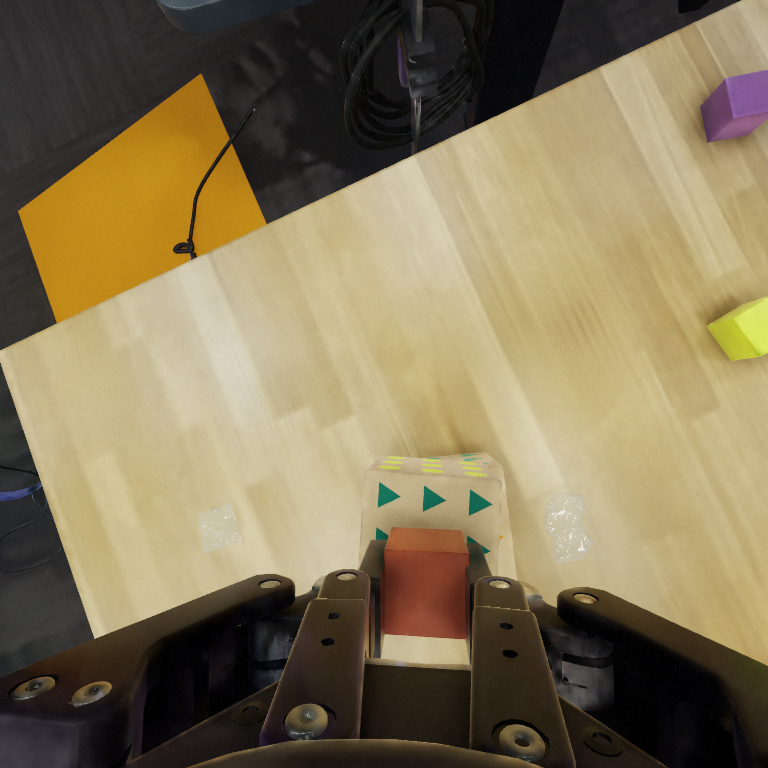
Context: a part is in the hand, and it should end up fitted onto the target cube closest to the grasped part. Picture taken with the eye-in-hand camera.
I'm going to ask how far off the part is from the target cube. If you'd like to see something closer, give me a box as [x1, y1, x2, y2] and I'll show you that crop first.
[310, 390, 600, 680]
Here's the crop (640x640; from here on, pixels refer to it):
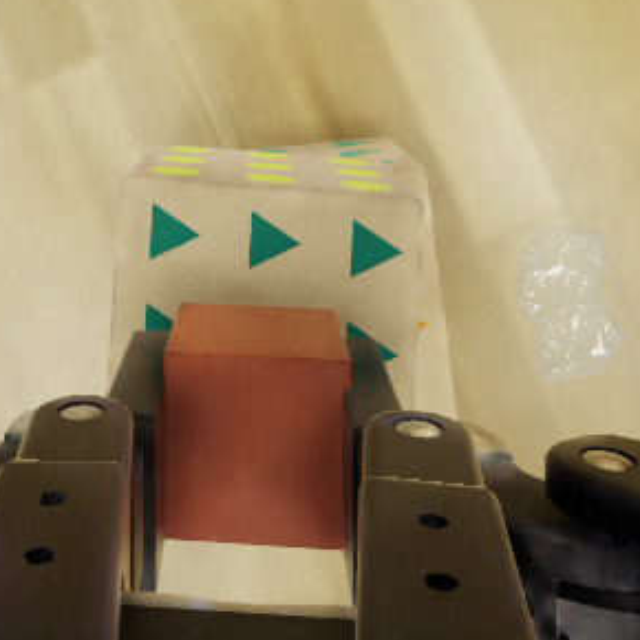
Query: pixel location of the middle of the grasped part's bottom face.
[255, 383]
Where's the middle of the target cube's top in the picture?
[261, 343]
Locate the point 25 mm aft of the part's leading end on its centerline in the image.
[255, 449]
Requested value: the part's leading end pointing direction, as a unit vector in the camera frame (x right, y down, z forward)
[0.10, 0.05, 0.99]
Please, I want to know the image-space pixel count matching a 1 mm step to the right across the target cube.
5.8
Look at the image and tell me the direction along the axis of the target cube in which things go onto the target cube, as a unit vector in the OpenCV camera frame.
[0.10, 0.05, 0.99]
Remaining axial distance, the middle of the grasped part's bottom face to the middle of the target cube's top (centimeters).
1.27 cm
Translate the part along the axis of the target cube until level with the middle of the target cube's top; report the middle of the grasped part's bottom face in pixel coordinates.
[256, 357]
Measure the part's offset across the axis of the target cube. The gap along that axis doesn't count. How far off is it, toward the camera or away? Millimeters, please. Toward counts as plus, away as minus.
-2.4 mm
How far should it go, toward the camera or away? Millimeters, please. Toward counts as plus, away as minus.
+2.4 mm
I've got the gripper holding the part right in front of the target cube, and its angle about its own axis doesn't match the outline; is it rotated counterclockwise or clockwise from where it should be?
It's rotated 3° counterclockwise from where it should be.
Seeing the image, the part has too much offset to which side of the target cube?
The left
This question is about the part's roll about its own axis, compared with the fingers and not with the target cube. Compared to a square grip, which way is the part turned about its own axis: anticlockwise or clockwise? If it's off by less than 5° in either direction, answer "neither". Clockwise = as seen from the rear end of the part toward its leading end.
neither
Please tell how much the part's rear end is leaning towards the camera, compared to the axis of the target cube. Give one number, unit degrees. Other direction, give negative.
0
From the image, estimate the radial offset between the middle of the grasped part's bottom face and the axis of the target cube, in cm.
0.25 cm
